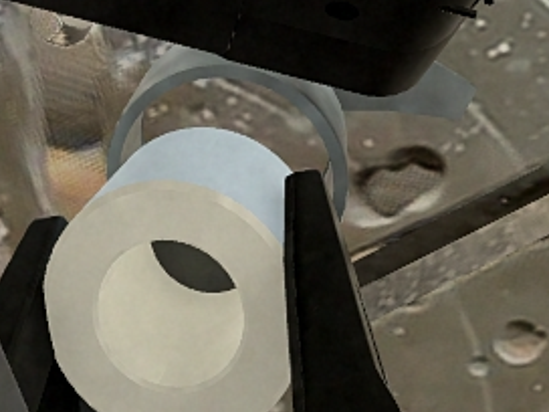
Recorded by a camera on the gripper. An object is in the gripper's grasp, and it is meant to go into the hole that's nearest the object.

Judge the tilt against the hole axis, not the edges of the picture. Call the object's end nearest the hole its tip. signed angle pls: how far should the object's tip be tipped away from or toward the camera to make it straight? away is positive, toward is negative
-6°

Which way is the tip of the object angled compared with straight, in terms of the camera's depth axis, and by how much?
Away from the camera, 6°

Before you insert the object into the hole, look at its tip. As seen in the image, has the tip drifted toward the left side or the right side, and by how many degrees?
The right side, 4 degrees

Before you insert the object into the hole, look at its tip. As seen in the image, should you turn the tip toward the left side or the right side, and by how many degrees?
The left side, 4 degrees

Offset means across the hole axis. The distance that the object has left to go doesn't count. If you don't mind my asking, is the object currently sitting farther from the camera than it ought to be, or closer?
farther
